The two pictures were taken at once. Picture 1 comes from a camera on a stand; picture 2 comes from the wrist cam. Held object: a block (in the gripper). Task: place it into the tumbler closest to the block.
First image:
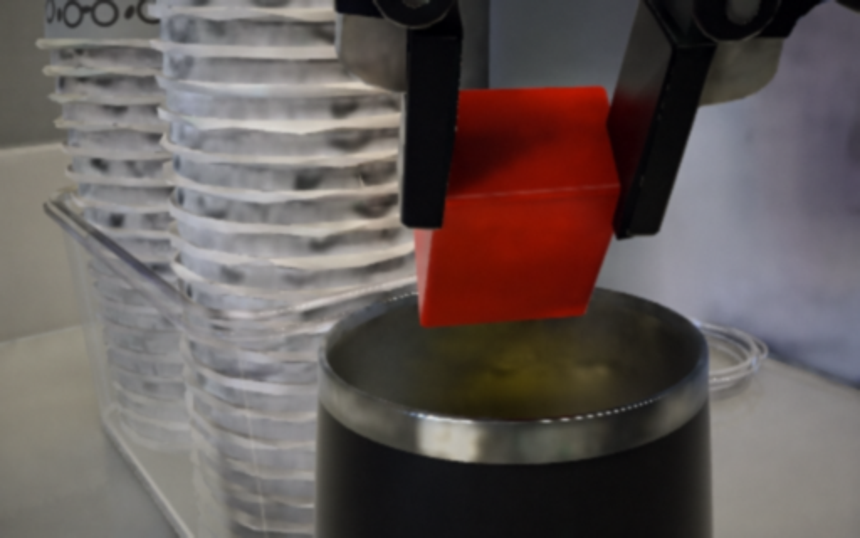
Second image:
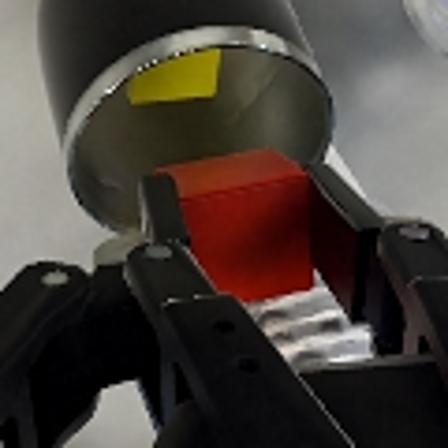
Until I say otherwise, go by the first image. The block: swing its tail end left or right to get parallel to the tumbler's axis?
left
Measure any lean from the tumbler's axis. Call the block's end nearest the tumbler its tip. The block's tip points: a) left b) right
a
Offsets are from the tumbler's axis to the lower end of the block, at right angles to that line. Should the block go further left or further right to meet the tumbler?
right
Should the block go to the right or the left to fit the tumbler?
It should go to the right.
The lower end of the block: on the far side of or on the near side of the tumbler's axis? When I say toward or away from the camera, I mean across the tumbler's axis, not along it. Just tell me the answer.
far side
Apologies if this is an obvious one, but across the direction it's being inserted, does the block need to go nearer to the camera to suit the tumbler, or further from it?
nearer
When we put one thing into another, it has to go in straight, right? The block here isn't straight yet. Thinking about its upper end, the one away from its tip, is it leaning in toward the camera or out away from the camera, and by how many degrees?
In toward the camera, 27 degrees.
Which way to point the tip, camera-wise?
Toward the camera.
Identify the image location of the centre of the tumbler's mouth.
(509, 339)
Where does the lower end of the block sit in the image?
(496, 273)
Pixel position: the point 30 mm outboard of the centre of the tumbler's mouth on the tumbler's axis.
(509, 196)
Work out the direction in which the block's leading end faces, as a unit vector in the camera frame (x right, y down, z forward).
[-0.09, 0.71, 0.70]
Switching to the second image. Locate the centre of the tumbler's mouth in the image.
(202, 155)
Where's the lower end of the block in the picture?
(214, 204)
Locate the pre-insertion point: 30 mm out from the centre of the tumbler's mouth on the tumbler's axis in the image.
(229, 233)
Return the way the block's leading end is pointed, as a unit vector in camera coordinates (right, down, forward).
[-0.04, -0.25, 0.97]
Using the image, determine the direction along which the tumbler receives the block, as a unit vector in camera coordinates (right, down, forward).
[-0.14, -0.67, 0.73]
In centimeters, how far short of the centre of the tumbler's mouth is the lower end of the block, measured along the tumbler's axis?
1.16 cm
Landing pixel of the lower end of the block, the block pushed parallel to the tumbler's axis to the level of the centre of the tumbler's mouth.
(204, 176)
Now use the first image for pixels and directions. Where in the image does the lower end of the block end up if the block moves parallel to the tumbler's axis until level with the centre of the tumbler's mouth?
(496, 324)
